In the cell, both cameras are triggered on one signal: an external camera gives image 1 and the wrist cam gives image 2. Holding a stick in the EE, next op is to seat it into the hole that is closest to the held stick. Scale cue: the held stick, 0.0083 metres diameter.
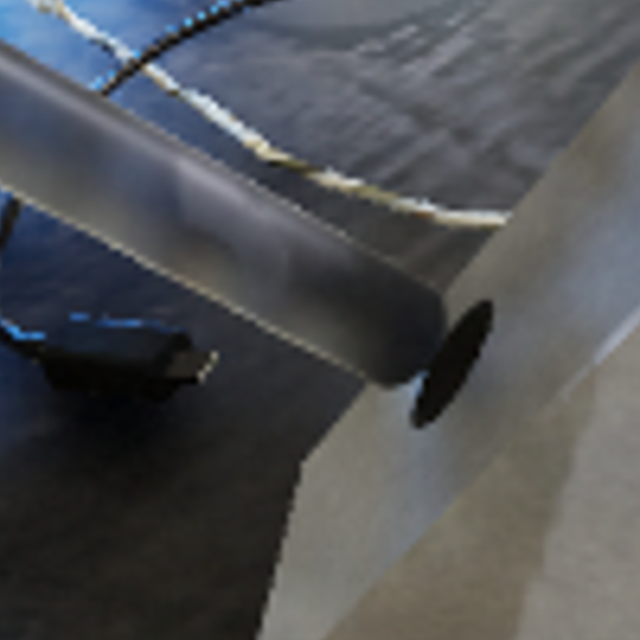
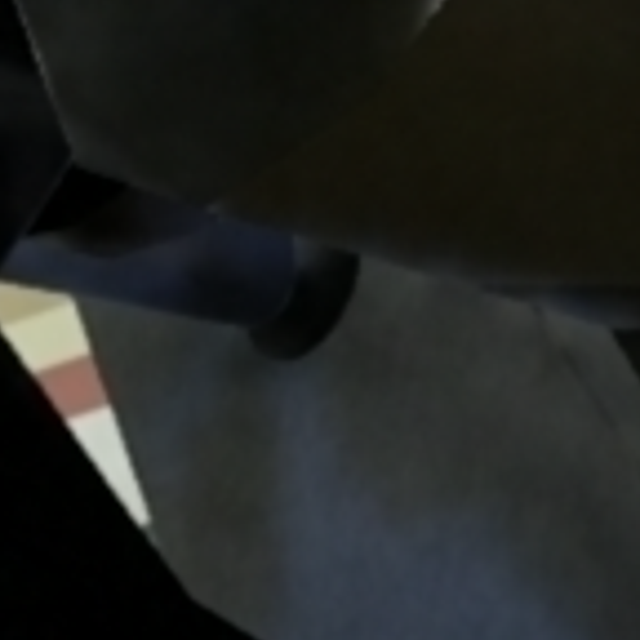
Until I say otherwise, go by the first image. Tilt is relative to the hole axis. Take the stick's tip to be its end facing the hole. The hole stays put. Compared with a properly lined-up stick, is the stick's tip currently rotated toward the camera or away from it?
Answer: The tip is rotated 13° away from the camera.
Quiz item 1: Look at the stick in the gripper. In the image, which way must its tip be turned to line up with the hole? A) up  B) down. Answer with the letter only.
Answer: B
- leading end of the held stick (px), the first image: (417, 341)
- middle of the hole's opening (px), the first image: (451, 364)
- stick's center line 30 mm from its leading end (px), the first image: (57, 144)
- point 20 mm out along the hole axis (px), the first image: (216, 225)
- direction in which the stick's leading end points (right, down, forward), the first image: [0.80, 0.35, 0.49]
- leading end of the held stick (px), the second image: (266, 265)
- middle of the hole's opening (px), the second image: (301, 281)
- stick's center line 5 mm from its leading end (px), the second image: (202, 253)
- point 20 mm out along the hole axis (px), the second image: (63, 160)
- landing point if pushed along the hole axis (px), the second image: (302, 283)
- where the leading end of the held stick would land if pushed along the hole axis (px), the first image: (453, 363)
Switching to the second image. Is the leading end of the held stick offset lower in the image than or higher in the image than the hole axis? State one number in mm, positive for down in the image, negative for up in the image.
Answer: 0
